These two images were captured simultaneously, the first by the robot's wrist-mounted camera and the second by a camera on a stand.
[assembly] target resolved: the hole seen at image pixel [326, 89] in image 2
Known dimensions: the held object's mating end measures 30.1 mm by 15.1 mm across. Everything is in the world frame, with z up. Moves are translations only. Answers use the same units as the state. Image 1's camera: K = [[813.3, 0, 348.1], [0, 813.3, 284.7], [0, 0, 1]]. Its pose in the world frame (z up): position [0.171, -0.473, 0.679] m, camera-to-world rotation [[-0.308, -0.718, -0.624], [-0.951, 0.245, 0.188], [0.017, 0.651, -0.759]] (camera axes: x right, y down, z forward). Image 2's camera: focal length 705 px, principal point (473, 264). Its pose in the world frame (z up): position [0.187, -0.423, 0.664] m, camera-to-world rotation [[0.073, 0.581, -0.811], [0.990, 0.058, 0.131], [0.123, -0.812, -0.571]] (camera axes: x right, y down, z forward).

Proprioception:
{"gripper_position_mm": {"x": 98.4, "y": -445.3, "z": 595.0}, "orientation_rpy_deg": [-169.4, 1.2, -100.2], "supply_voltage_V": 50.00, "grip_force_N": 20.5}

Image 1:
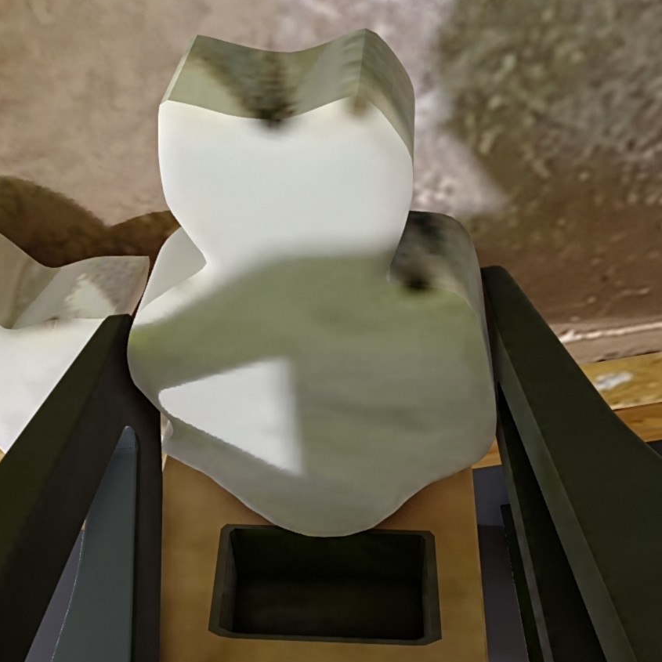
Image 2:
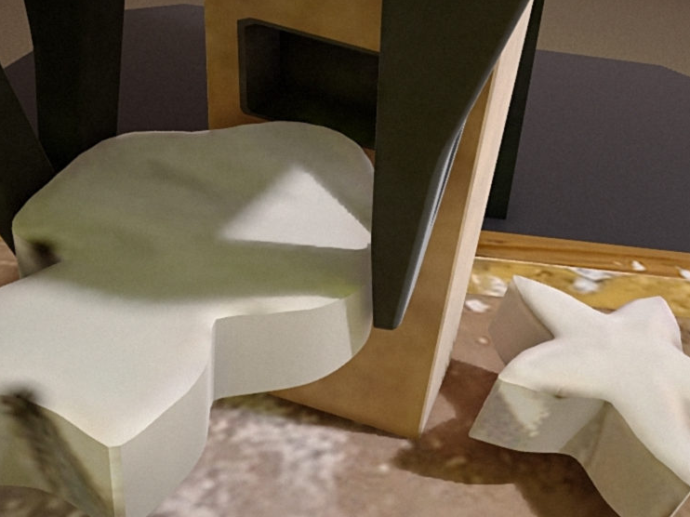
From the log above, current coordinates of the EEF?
{"x": 98.4, "y": -445.3, "z": 595.0}
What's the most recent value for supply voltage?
50.00 V
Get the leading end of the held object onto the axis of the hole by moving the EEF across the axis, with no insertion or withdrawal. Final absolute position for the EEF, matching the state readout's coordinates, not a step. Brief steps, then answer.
Now at {"x": 98.4, "y": -445.3, "z": 595.0}
Move by {"x": -0.3, "y": -1.0, "z": 14.3}
x: 98.4 - 0.3 = 98.1
y: -445.3 - 1.0 = -446.3
z: 595.0 + 14.3 = 609.3
Final answer: {"x": 98.1, "y": -446.3, "z": 609.3}
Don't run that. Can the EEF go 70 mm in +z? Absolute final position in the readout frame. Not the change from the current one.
{"x": 98.4, "y": -445.3, "z": 665.0}
